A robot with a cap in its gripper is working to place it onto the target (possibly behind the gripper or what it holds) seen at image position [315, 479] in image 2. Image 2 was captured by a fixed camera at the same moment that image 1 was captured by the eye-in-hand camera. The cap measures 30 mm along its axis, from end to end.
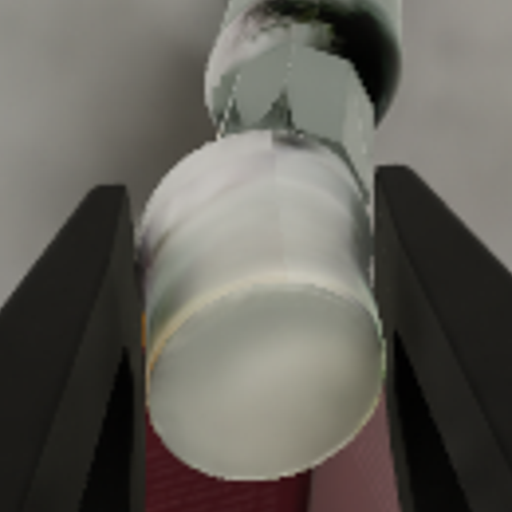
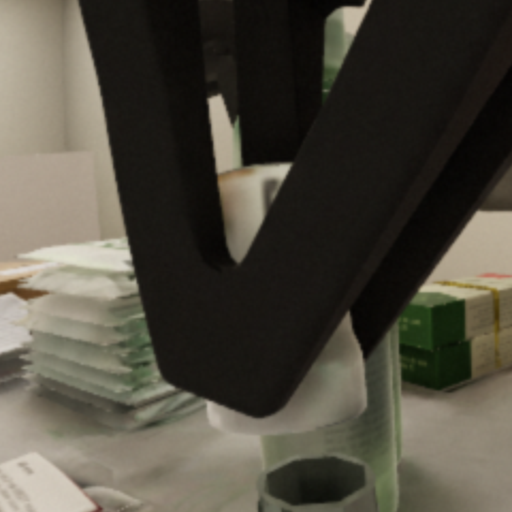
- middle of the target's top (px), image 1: (283, 201)
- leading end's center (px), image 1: (250, 232)
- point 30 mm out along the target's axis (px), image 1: (255, 365)
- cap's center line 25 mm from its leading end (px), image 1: (263, 358)
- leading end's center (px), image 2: (288, 415)
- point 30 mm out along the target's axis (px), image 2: (294, 252)
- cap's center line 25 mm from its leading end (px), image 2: (267, 215)
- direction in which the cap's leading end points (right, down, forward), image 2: [0.09, 0.99, 0.06]
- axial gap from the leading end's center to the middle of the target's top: 10.0 mm
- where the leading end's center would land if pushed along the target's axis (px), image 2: (296, 485)
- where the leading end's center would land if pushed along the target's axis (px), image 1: (260, 185)

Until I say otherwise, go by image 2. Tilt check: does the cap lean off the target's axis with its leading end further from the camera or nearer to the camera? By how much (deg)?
nearer, 9 degrees

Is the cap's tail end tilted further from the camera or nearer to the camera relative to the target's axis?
further

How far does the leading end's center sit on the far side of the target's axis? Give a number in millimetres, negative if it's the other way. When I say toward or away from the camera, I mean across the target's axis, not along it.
-1.2

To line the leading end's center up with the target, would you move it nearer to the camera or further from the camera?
further
